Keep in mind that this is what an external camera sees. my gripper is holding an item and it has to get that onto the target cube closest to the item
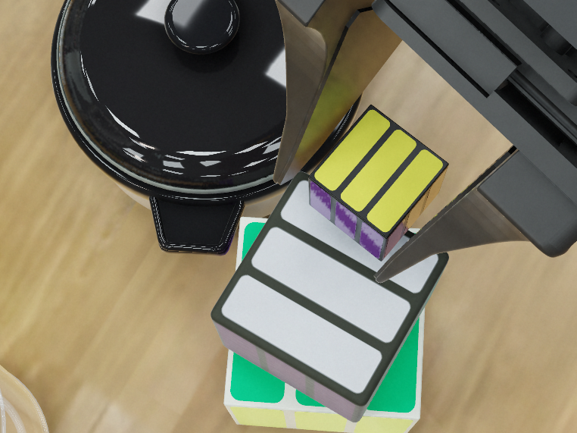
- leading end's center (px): [373, 198]
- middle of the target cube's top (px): [330, 283]
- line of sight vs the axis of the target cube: 12.4°
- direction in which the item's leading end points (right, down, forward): [0.03, 0.26, 0.96]
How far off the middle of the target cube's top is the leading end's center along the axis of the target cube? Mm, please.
Unclear from nearly end-on: roughly 0 to 15 mm. A side view would help.
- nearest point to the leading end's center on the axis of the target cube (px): [330, 277]
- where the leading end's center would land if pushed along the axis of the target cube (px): [372, 206]
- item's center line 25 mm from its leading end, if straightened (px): [378, 173]
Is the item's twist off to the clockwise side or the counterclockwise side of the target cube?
clockwise
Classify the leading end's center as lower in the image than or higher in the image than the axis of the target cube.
higher
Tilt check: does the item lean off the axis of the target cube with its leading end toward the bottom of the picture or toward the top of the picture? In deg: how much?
up, 0.3°
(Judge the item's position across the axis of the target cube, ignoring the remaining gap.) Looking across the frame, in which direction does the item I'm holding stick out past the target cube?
To the right.
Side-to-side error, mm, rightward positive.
13.5 mm
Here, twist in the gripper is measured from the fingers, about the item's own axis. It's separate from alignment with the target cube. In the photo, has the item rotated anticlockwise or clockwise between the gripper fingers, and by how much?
It has rotated 4.8° anticlockwise between the fingers.
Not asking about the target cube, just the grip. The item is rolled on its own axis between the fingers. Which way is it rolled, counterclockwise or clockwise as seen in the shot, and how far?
Counterclockwise, 4.8°
